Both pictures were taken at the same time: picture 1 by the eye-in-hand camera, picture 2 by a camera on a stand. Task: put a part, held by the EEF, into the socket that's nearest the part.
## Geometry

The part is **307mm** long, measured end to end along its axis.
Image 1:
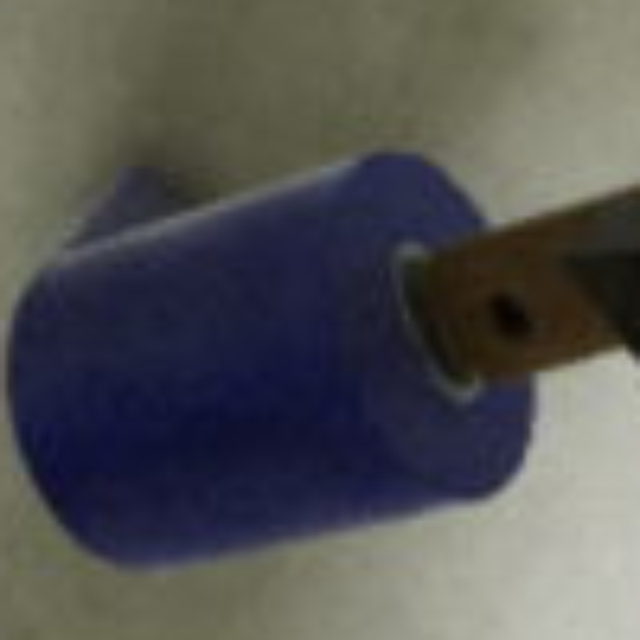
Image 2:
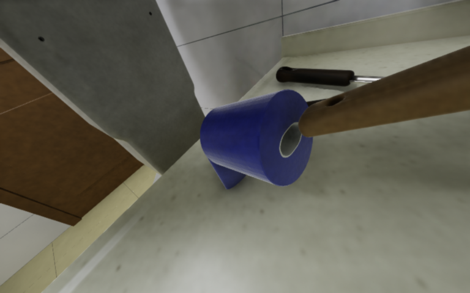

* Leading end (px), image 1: (450, 321)
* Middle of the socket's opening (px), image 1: (438, 323)
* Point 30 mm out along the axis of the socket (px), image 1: (621, 269)
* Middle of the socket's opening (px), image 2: (291, 139)
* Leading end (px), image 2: (303, 122)
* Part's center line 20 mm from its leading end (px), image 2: (355, 107)
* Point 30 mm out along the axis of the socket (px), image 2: (366, 143)
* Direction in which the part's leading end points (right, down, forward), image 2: [-0.56, 0.12, 0.82]
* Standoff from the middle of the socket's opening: 7 mm
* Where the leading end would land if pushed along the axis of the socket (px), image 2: (289, 122)
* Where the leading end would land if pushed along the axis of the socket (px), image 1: (406, 334)
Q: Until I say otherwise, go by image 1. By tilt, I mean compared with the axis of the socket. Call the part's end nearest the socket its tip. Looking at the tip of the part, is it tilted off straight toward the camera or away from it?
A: Away
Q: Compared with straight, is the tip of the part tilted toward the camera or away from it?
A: The tip is tilted 13° away from the camera.
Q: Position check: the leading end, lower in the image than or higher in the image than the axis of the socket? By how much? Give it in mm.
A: 0 mm
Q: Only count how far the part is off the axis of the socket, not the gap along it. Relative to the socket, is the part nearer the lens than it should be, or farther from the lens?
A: Nearer
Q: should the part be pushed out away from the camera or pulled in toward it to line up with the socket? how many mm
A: pushed out away from the camera, 9 mm
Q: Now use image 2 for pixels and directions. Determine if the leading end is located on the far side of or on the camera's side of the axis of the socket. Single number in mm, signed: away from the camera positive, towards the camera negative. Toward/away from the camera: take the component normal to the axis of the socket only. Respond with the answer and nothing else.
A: -3
